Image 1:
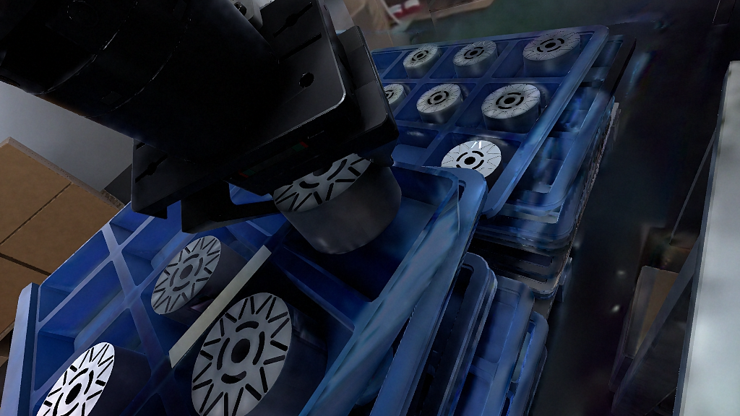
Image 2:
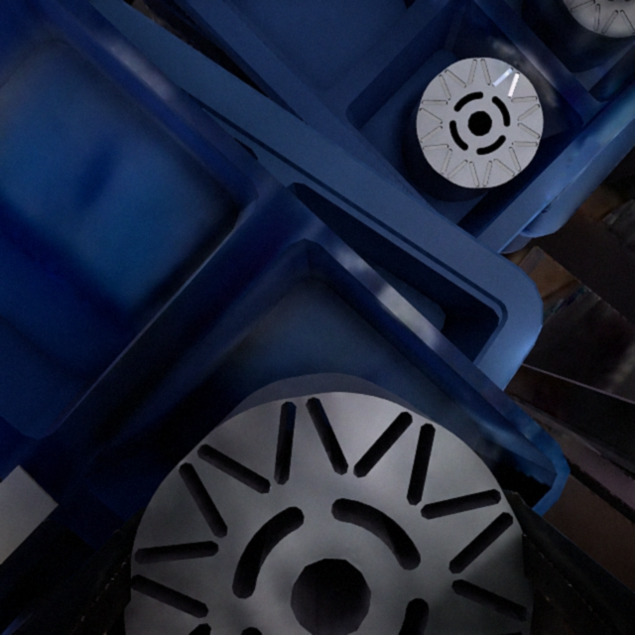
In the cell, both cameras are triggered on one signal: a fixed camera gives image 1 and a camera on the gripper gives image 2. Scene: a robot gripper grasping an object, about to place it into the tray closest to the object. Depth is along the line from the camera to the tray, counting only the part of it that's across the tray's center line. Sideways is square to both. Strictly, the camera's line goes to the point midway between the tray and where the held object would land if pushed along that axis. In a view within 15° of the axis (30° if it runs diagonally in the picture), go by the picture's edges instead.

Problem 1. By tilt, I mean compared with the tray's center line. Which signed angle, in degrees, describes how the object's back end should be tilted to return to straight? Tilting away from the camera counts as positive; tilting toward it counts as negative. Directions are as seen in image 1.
-5°
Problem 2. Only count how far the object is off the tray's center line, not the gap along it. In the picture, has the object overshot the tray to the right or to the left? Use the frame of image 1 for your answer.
It has overshot to the left.
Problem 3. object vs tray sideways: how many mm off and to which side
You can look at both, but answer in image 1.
2.2 mm, left
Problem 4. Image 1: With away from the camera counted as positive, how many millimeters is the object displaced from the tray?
-3.8 mm
